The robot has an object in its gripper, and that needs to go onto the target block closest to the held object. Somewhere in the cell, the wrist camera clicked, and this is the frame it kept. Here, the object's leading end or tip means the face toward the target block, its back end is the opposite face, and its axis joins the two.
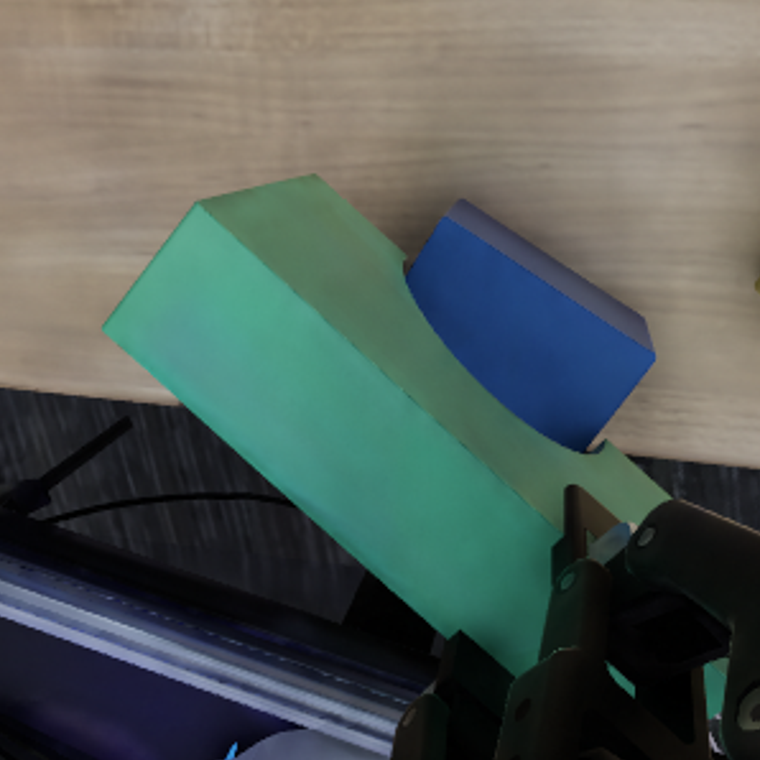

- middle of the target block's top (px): (481, 384)
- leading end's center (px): (465, 387)
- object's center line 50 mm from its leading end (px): (437, 458)
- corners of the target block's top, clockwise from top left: (443, 213), (662, 355), (516, 539), (320, 410)
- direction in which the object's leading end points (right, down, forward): [0.18, -0.25, 0.95]
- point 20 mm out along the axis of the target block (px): (473, 410)
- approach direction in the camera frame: [0.19, -0.27, 0.95]
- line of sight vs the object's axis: 22 degrees
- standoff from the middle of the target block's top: 3 mm
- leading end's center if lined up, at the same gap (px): (480, 388)
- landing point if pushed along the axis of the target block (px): (467, 383)

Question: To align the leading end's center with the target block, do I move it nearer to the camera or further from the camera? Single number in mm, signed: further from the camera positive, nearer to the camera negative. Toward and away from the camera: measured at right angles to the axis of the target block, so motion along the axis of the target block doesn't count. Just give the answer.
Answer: -1

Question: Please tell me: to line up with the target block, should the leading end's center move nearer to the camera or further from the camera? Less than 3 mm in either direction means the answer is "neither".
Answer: neither

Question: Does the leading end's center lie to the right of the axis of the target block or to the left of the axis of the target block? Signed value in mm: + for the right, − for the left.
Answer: -4

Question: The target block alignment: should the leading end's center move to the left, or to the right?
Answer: right

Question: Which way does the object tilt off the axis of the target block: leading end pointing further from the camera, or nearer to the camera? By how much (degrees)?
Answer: further, 1 degree

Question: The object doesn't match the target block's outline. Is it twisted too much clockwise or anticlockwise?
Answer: clockwise

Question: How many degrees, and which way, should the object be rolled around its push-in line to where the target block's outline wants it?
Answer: 9° counterclockwise.
